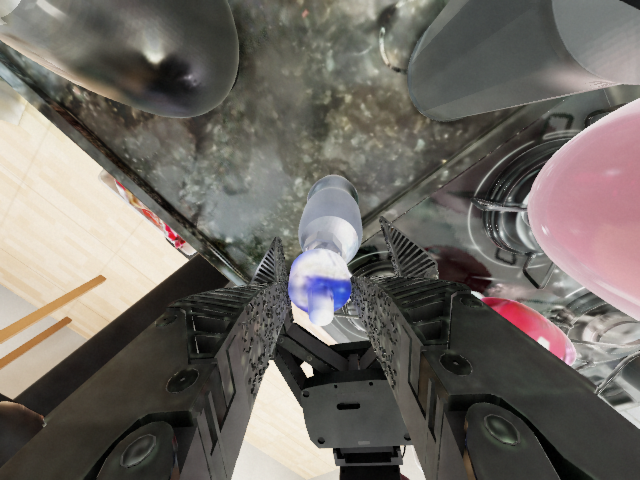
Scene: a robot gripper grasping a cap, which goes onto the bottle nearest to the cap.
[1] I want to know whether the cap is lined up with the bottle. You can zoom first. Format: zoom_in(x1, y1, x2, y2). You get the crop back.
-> zoom_in(240, 210, 380, 350)
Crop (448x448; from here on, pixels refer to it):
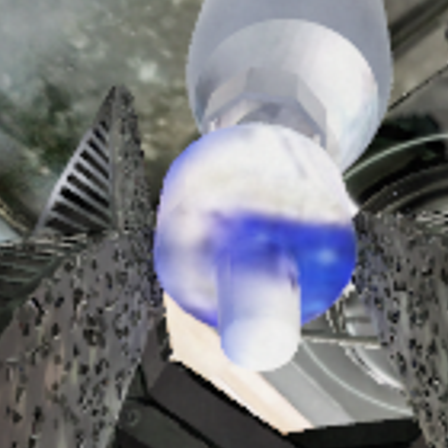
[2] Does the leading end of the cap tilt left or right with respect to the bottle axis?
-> Left
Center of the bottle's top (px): (262, 151)
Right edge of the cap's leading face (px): (344, 209)
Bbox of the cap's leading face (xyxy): [160, 121, 344, 275]
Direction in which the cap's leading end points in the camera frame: [-0.03, -0.43, 0.90]
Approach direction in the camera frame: [0.07, -0.40, 0.91]
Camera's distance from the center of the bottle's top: 13.3 cm
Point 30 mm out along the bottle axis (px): (249, 246)
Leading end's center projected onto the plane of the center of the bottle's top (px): (260, 152)
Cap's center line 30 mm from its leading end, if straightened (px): (235, 330)
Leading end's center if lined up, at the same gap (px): (255, 201)
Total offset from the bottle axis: 0.4 mm
